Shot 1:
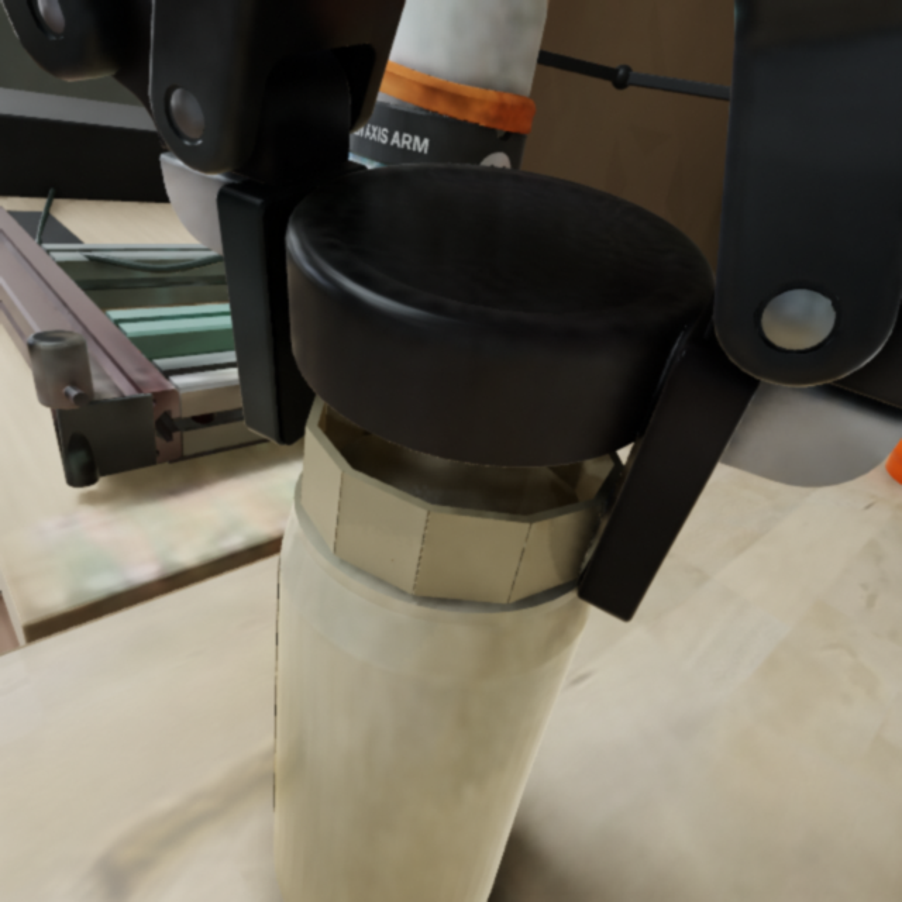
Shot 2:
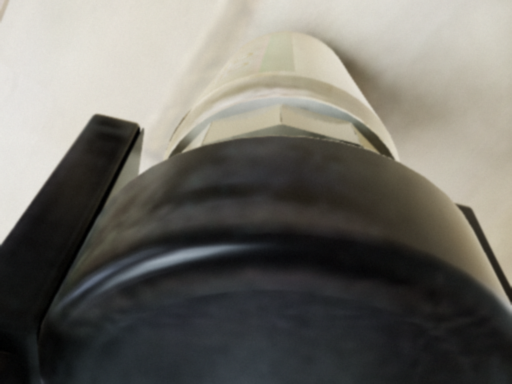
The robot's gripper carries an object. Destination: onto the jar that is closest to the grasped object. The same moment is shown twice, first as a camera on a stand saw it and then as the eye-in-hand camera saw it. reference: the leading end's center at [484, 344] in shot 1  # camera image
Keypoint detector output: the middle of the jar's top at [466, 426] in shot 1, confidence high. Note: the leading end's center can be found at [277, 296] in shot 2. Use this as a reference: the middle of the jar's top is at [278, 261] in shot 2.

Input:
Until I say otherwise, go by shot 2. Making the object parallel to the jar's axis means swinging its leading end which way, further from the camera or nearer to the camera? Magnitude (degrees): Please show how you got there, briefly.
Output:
Leading end at [277, 296]
10 mm back along its center line: [277, 367]
If it were straight, that would be at [277, 356]
The difference has a component of 13.1 px further from the camera
At about 6.77 px/mm, that's 13.1 / 6.77 = 1.9 mm
Its tail end leans asin(1.9 / 10) = 11° that way, so its leading end points nearer to the camera
Answer: further, 11°

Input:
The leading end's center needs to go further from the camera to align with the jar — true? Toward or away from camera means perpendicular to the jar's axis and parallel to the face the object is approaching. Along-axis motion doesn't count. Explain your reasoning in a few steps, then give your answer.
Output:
Shot 2: leading end at [277, 296], jar at [278, 261]
Shot 1: leading end at [484, 344], jar at [466, 426]
Let g be the gap along the axis, d the offset away from shot 2's camera, and s the offset to the right in shot 2
s ≈ -0.1 mm
In shot 2 it looks 4.6 mm out along the axis: 0.56 g + 0.83 d = 4.6
In shot 1 it looks 11.0 mm out along the axis: 0.89 g - 0.45 d - 0.04 s = 11.0
Solving: g = 11.3 mm, d = -2.1 mm
Answer: yes

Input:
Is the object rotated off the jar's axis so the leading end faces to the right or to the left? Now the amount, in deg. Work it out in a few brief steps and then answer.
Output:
Leading end at [277, 296]
10 mm back along its center line: [277, 367]
If it were straight, that would be at [277, 356]
The difference has a component of 0.7 px to the left
At about 9.16 px/mm, that's 0.7 / 9.16 = 0.1 mm
Its tail end leans asin(0.1 / 10) = 1° that way, so its leading end points to the right
Answer: right, 1°
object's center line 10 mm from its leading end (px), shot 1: [497, 271]
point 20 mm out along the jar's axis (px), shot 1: [497, 281]
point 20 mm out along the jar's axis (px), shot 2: [278, 361]
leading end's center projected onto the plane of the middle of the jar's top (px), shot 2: [277, 249]
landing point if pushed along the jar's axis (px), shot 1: [468, 420]
